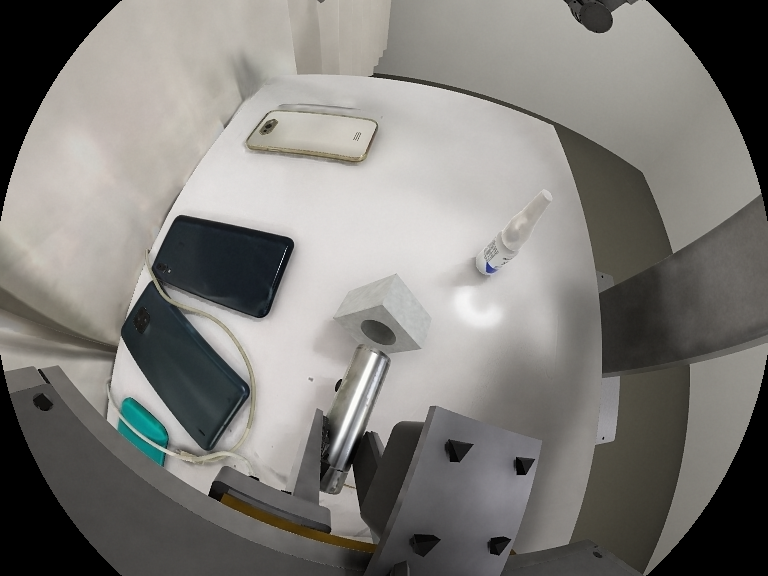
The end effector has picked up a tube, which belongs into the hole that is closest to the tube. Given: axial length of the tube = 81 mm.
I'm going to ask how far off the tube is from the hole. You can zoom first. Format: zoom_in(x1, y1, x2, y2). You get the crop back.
zoom_in(210, 260, 440, 490)
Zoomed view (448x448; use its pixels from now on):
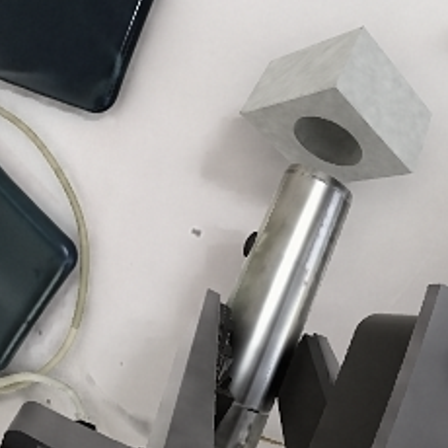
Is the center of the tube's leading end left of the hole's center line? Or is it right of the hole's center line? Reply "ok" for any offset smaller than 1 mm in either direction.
Right
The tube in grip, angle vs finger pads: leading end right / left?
Right
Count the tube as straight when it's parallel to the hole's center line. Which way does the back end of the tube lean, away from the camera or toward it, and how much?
Away from the camera, 9 degrees.
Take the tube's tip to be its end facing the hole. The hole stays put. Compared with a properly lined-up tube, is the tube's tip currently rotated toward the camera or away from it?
The tip is rotated 9° toward the camera.
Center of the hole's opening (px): (327, 142)
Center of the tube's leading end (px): (320, 183)
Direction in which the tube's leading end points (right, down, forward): [0.36, -0.76, 0.54]
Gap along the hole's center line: 14.4 mm
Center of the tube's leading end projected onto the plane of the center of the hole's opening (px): (336, 146)
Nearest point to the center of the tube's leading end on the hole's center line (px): (311, 179)
